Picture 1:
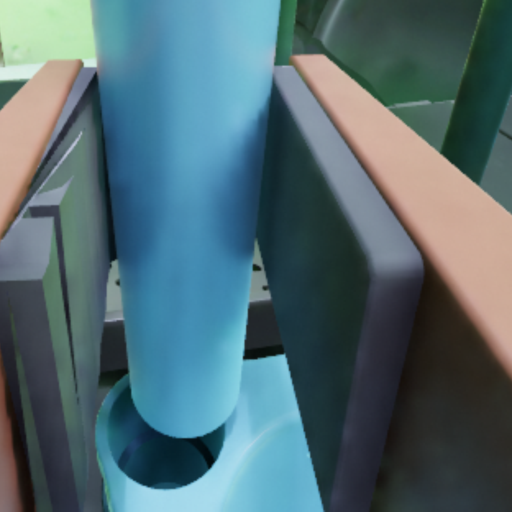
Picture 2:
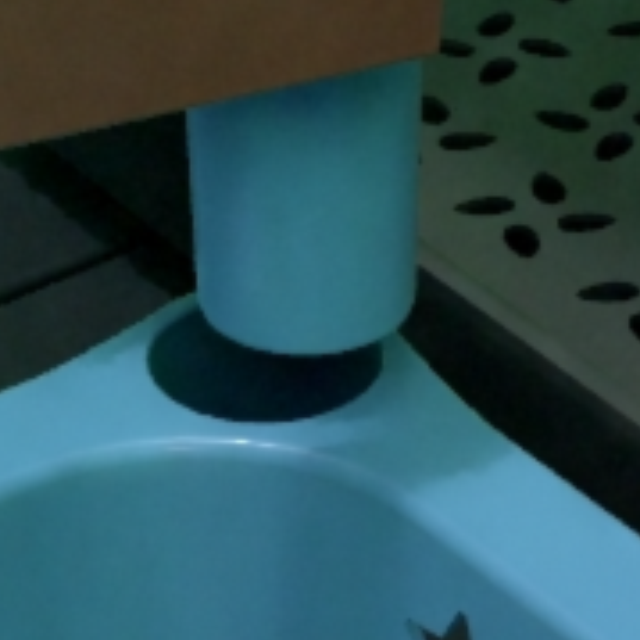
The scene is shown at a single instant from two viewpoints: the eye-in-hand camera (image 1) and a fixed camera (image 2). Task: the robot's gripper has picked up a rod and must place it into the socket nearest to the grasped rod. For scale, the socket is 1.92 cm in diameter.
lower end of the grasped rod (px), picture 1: (185, 387)
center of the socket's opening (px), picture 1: (166, 423)
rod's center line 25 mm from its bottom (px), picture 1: (185, 275)
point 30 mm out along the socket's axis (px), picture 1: (165, 293)
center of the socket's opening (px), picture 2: (265, 353)
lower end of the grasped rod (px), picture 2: (307, 305)
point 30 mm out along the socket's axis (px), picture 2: (256, 25)
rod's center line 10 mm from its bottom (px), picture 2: (305, 197)
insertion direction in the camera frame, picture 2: [0.00, 0.78, 0.63]
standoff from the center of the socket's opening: 5.7 mm
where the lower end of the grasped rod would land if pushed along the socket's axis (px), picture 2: (308, 365)
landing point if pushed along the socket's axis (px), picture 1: (184, 408)
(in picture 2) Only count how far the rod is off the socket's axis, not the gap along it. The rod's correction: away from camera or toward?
Away from the camera.
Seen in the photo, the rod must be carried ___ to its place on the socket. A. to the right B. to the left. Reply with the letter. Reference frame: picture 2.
B
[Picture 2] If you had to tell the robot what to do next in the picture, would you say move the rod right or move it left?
I'd say move it left.
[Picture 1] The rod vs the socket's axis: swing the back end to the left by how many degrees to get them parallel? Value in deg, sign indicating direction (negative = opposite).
-1
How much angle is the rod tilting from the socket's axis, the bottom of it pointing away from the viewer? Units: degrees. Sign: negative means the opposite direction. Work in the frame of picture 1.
0
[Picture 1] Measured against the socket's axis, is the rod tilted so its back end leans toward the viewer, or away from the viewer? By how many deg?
0°
